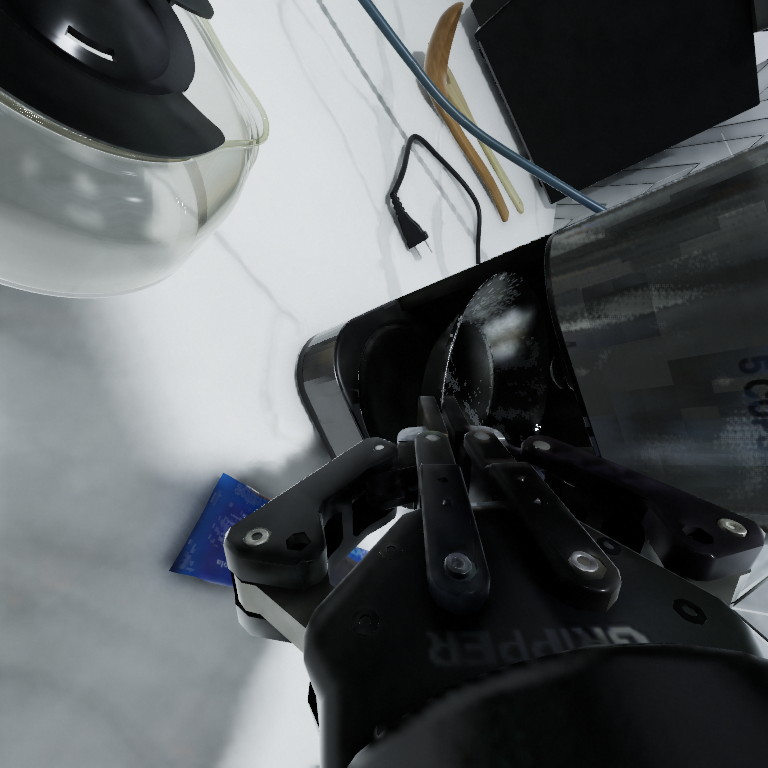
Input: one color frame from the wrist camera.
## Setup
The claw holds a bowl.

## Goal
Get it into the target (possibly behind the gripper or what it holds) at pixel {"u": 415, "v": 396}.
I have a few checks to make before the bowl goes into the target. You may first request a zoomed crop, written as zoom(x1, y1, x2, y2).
zoom(250, 200, 570, 520)
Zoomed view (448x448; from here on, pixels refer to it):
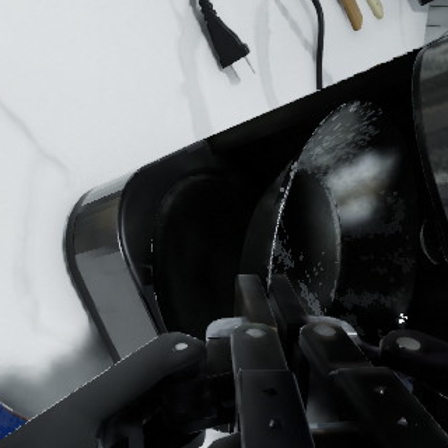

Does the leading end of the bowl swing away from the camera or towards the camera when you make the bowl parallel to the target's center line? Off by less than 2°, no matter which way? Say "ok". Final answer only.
ok

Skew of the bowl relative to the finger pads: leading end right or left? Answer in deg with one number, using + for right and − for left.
-45

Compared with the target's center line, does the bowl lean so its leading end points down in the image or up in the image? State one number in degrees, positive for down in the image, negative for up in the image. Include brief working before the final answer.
Leading end at (296, 267)
30 mm back along its center line: (361, 275)
If it were straight, that would be at (361, 255)
The difference has a component of 19.7 px down in the image
At about 2.51 px/mm, that's 19.7 / 2.51 = 7.8 mm
Its tail end leans asin(7.8 / 30) = 15° that way, so its leading end points up in the image
Final answer: -15

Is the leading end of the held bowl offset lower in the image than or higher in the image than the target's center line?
Lower

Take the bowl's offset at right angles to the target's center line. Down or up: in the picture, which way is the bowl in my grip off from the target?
down

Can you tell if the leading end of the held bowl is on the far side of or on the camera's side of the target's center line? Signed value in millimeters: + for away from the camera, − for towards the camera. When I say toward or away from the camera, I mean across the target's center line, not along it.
-20.3

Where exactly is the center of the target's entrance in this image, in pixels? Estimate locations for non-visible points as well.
(231, 274)

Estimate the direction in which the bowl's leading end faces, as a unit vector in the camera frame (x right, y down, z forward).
[-0.73, -0.10, 0.68]

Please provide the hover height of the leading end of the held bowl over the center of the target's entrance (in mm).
51.1

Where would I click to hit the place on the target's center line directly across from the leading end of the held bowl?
(317, 258)

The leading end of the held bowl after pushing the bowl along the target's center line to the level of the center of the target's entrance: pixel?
(208, 282)
